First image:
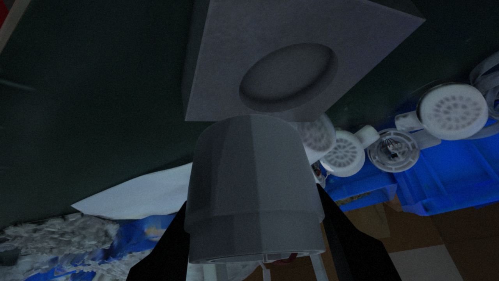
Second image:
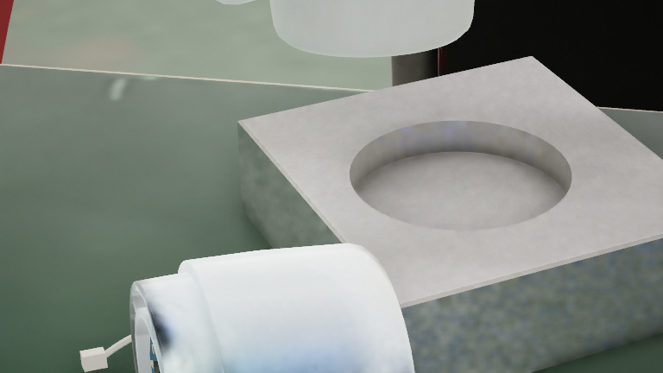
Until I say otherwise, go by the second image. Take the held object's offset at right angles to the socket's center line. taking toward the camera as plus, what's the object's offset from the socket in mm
-20.5 mm
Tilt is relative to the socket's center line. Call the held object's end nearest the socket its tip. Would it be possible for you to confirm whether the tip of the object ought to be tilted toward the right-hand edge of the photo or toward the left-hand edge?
It ought to be tilted toward the left-hand edge.
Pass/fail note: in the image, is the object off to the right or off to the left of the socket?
Off to the left
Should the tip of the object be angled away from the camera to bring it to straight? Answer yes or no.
yes
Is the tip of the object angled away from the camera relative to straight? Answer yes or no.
no
